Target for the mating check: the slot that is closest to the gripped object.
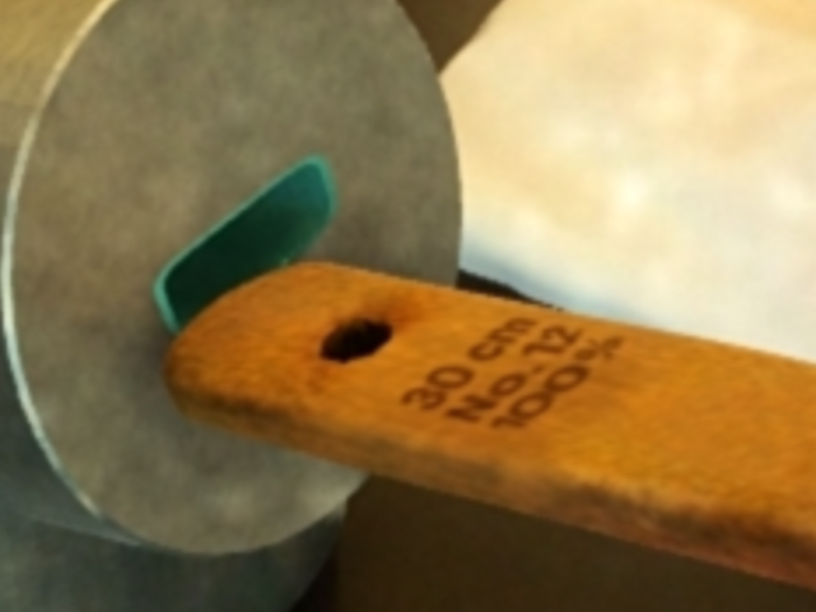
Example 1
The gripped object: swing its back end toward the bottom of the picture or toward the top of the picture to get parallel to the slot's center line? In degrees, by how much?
Up, 1.6 degrees
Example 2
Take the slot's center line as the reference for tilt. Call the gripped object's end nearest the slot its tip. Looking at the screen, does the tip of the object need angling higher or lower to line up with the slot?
Lower
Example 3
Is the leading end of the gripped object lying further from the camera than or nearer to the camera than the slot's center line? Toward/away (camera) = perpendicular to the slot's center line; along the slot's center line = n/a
Nearer
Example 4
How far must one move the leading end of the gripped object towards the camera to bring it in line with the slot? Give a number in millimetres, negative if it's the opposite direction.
-4
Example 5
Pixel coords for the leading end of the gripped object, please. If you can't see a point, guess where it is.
[219, 334]
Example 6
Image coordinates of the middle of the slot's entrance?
[250, 249]
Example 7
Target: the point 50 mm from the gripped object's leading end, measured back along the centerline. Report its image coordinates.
[614, 422]
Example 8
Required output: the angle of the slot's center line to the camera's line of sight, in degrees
44.2 degrees
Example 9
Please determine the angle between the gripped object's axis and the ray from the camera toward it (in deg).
43.6 degrees
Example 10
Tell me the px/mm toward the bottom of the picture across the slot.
10.4
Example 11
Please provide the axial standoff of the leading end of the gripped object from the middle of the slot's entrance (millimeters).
2 mm
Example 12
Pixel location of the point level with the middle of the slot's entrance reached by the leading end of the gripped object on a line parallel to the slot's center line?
[204, 331]
